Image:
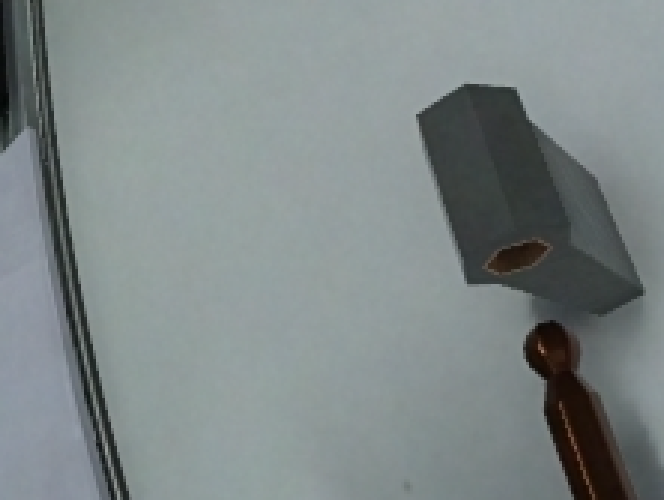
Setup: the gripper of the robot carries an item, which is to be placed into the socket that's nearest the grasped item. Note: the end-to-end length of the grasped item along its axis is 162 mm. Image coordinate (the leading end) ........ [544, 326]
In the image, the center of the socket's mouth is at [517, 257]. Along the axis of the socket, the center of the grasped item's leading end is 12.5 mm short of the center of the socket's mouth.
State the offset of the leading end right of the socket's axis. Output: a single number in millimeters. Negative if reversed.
0.2
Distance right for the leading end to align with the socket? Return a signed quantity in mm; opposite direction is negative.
-0.2
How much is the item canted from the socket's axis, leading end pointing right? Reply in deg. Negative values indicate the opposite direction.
1
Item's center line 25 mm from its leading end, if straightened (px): [602, 477]
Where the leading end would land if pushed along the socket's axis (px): [519, 256]
